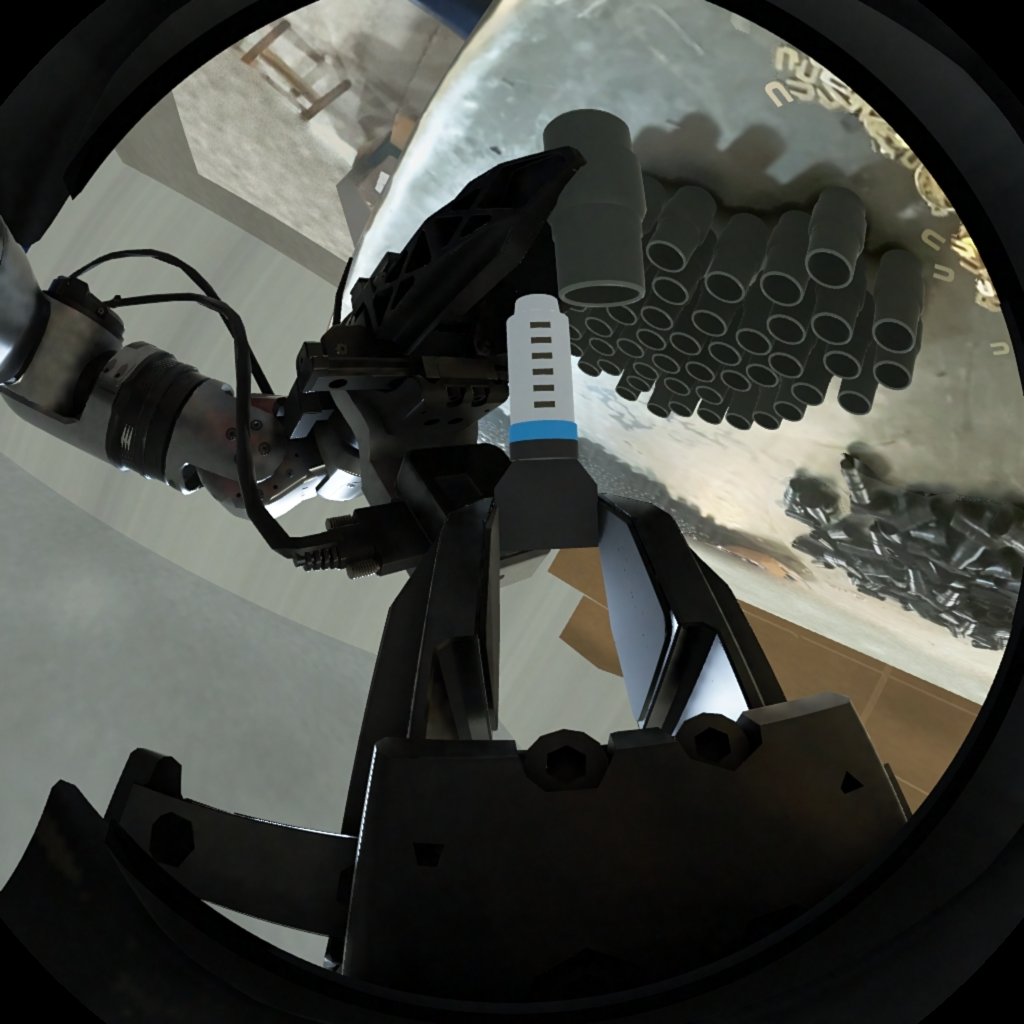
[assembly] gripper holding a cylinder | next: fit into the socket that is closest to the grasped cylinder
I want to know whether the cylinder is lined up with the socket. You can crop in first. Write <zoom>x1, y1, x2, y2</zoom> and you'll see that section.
<zoom>350, 200, 690, 540</zoom>
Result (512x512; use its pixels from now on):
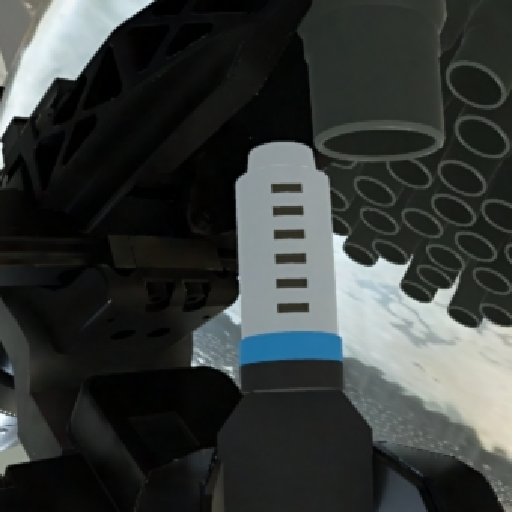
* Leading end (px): (280, 154)
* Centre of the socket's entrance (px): (379, 145)
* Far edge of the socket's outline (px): (376, 160)
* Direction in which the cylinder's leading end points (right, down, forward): [-0.04, -1.00, -0.05]
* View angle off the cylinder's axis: 67 deg
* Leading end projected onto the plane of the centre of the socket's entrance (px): (280, 146)

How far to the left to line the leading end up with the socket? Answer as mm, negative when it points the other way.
-16

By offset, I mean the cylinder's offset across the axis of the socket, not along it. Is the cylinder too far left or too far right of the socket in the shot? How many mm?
Left, 16 mm

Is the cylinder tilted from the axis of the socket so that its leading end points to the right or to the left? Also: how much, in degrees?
1 deg left

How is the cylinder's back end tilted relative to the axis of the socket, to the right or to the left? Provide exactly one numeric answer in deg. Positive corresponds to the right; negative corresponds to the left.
1

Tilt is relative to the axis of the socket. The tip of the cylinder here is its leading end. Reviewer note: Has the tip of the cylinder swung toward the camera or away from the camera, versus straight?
The tip has swung 7° away from the camera.

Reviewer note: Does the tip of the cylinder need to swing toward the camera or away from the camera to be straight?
The tip needs to swing 7° toward the camera.
